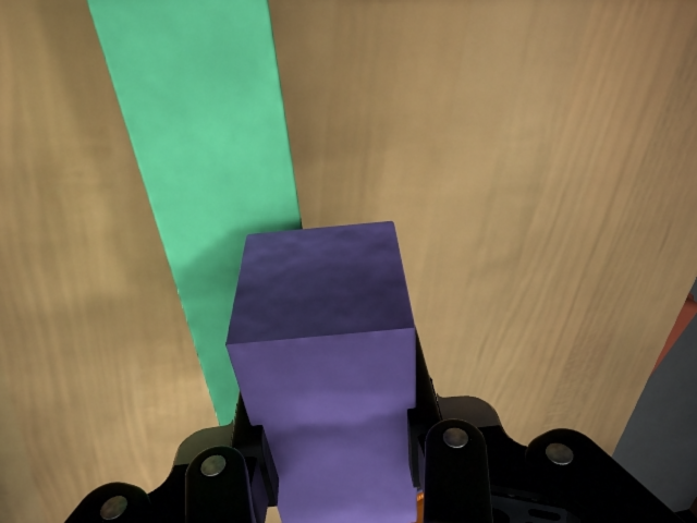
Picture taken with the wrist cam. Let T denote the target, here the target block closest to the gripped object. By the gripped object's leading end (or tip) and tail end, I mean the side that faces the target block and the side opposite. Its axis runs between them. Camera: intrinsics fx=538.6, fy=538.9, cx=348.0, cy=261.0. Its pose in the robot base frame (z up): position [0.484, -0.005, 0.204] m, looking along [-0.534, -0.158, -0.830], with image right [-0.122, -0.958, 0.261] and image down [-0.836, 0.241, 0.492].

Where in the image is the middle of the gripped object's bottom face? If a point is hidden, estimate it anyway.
(334, 334)
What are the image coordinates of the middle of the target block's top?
(234, 236)
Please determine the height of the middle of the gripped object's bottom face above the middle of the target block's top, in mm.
10.2
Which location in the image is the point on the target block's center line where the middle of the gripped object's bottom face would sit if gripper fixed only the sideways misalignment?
(238, 255)
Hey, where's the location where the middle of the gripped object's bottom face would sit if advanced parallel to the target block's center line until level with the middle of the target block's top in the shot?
(326, 314)
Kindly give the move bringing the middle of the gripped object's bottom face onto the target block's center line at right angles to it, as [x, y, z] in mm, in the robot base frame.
[32.8, 20.4, 0.0]
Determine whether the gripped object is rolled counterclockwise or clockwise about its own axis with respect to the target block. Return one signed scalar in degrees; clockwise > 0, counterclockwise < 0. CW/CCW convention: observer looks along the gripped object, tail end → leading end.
-1
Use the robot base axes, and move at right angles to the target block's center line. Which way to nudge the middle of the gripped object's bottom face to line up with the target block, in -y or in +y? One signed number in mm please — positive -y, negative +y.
-20.4
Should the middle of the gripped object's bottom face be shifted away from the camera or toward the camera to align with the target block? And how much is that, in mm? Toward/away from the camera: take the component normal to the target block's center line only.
34.1 mm toward
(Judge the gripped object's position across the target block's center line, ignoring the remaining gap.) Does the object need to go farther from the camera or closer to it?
Closer to the camera, by 34.1 mm.
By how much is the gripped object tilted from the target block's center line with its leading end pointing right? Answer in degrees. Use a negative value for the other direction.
14
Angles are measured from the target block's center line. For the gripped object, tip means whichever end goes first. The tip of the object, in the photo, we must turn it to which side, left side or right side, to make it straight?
left
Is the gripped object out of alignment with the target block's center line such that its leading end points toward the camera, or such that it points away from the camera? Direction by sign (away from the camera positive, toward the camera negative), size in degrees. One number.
-4
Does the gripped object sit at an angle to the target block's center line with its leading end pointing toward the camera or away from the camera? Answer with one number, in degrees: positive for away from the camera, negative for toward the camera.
-4
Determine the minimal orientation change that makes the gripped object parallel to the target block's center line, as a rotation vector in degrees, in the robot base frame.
[13, 5, 0]
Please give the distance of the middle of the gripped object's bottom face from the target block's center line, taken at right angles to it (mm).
38.6
